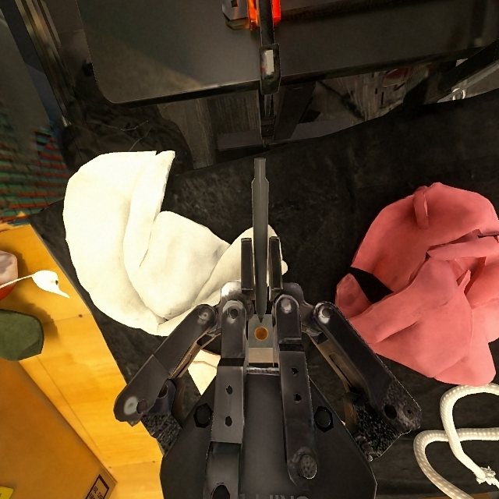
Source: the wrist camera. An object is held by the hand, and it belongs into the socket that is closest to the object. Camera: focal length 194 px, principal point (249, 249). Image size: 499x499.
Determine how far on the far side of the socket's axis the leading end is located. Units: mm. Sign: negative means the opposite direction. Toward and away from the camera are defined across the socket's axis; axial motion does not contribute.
6.7
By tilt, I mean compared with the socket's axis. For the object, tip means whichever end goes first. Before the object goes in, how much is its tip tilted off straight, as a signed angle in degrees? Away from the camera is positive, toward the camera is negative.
-8°
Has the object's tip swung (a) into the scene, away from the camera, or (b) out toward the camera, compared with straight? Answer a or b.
b
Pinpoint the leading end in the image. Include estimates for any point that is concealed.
(260, 321)
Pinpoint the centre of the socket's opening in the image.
(261, 333)
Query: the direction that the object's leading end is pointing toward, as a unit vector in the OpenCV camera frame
[0.04, 0.83, 0.56]
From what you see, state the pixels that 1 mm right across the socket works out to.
1.0
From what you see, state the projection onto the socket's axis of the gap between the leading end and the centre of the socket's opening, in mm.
9.7 mm
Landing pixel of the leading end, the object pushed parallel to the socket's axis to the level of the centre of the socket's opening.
(260, 326)
